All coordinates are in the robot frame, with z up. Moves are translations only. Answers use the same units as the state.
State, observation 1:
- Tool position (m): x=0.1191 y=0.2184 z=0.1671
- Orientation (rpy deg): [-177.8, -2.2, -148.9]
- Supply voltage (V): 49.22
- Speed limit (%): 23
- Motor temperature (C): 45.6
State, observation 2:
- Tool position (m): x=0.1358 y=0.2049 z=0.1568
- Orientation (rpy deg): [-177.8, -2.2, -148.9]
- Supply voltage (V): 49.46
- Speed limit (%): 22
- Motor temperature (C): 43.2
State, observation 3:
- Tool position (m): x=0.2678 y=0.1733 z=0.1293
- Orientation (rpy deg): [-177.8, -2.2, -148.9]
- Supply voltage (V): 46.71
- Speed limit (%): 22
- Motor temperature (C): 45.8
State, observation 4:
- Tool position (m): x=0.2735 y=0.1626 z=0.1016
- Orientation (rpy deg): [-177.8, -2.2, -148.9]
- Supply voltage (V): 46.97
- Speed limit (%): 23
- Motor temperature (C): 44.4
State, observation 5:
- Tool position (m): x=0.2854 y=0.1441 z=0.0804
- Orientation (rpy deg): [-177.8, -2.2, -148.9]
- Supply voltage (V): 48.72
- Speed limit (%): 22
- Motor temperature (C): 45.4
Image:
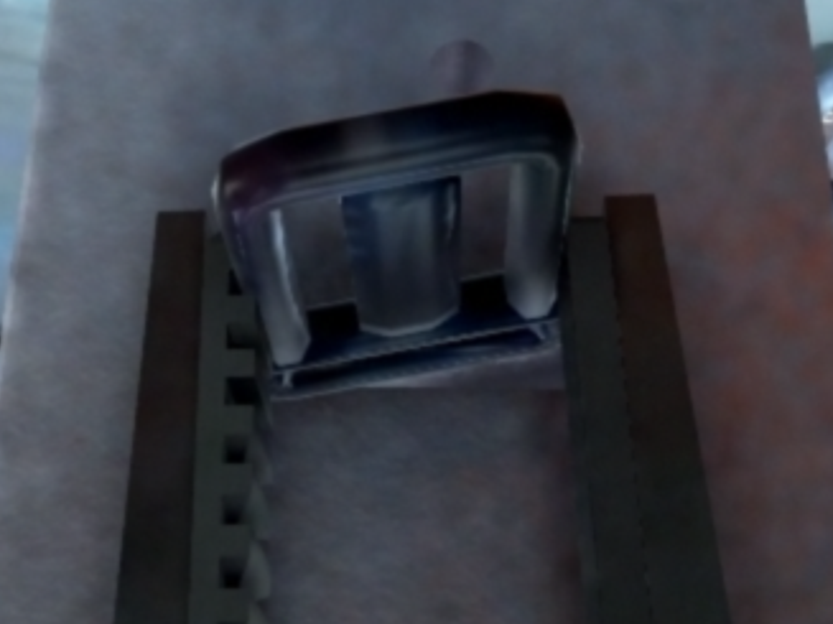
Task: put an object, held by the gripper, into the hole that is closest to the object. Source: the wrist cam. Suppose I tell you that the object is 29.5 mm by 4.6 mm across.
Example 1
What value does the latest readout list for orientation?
[-177.8, -2.2, -148.9]

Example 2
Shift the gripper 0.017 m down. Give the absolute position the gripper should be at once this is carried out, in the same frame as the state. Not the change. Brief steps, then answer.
Now at x=0.2854 y=0.1441 z=0.0804
Move by x=0.0000 y=0.0000 z=-0.0170
x: 0.2854 + 0.0000 = 0.2854
y: 0.1441 + 0.0000 = 0.1441
z: 0.0804 - 0.0170 = 0.0634
=> x=0.2854 y=0.1441 z=0.0634
